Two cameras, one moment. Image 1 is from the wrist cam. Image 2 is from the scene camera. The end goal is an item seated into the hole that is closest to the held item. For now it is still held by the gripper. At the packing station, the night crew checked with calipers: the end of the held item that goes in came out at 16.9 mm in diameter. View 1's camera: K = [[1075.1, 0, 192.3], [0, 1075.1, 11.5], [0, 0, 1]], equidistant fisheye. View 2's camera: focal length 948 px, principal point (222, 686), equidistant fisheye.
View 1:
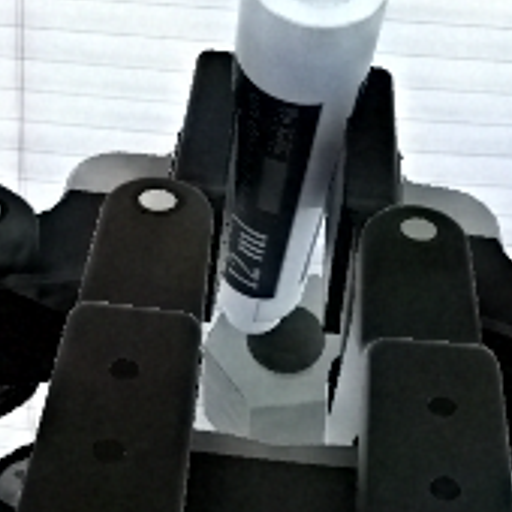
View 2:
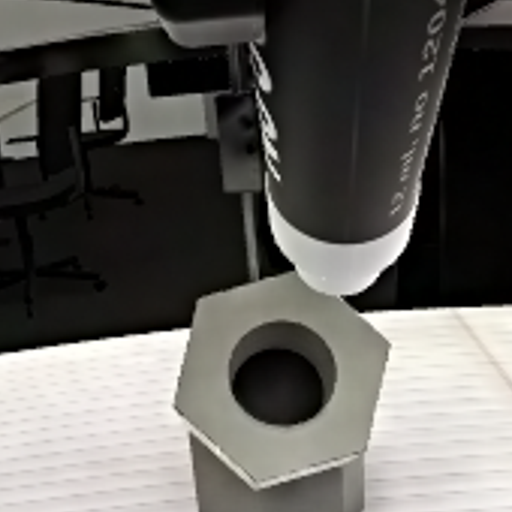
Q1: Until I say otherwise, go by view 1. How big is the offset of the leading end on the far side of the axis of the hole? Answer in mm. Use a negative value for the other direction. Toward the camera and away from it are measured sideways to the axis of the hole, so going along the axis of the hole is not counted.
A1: -10.5

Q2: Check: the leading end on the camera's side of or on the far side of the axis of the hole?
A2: Camera's side

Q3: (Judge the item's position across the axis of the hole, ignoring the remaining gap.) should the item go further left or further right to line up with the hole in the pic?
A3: further right

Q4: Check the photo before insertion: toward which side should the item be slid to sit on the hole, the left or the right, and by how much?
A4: The right, 7.4 mm

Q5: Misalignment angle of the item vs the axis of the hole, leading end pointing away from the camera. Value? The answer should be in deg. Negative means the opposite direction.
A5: +6.3

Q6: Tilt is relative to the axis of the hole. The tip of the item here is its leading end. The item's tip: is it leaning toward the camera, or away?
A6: away
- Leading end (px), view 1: (253, 305)
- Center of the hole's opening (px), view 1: (286, 338)
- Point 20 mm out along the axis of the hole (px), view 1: (291, 296)
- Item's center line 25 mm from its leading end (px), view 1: (264, 253)
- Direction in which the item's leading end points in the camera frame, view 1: [-0.02, 0.61, 0.80]
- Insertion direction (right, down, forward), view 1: [0.02, 0.69, 0.72]
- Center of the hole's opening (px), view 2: (282, 373)
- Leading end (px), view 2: (338, 254)
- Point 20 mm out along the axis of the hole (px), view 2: (287, 352)
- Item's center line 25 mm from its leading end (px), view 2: (343, 172)
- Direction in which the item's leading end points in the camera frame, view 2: [0.09, -0.08, 0.99]
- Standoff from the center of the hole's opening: 34.0 mm
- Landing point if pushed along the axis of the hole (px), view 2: (319, 308)
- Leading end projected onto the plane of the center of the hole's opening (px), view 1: (249, 376)

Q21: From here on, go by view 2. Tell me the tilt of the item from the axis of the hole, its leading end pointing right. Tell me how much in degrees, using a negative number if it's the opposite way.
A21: +3.8

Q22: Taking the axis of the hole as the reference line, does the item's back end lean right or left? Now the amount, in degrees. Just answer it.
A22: 3.8° left
